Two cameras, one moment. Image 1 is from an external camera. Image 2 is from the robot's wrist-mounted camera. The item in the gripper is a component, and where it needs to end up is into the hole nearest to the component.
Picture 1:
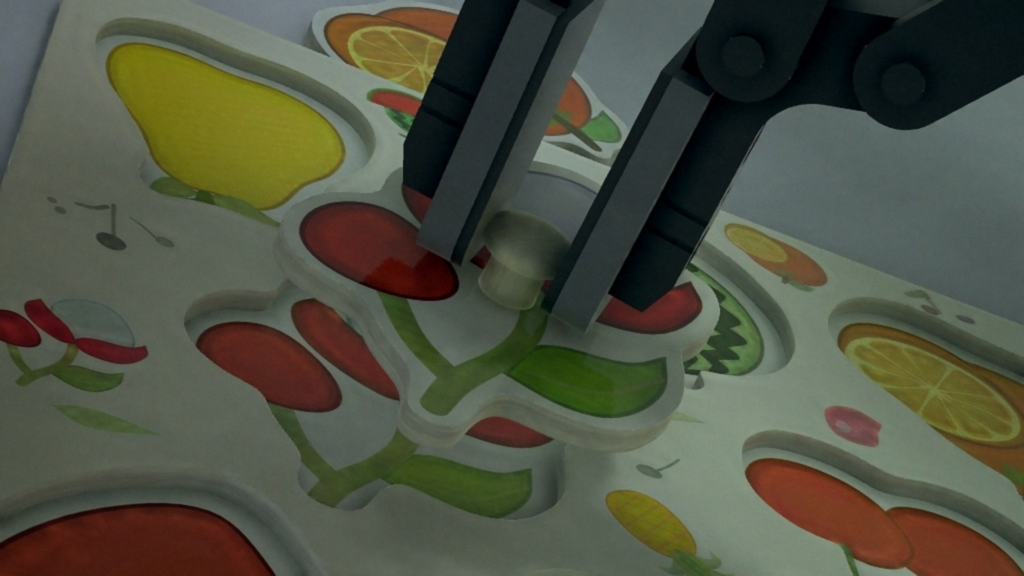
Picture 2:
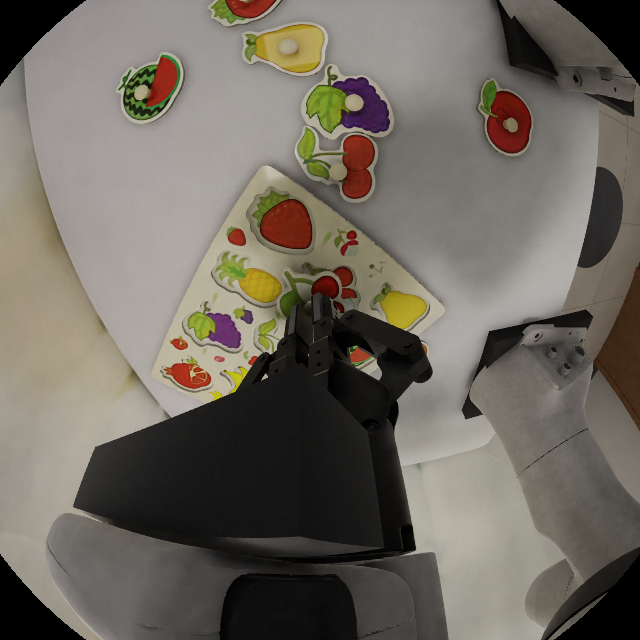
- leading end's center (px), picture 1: [513, 309]
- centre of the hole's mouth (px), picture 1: [411, 387]
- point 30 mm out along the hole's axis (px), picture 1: [493, 214]
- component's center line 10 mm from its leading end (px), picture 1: [541, 249]
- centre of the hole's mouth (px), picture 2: [329, 296]
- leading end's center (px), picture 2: [312, 306]
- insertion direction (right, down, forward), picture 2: [-0.04, -0.60, 0.80]
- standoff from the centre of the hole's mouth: 25.1 mm
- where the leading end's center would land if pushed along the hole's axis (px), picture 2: [311, 290]
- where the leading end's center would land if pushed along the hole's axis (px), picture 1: [440, 457]

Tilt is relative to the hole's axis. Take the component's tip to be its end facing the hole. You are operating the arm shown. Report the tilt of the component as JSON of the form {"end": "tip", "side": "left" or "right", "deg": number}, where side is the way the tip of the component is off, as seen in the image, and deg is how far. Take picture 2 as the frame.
{"end": "tip", "side": "right", "deg": 2}

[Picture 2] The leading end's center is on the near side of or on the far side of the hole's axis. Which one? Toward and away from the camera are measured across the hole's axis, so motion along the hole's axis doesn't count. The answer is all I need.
near side

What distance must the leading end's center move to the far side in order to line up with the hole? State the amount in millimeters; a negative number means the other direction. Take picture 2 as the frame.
7.8

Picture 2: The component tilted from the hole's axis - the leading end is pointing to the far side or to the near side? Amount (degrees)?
far side, 4 deg

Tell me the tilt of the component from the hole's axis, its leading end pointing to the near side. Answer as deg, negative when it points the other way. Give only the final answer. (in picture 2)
-4

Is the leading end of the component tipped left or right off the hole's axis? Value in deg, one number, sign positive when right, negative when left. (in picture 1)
0
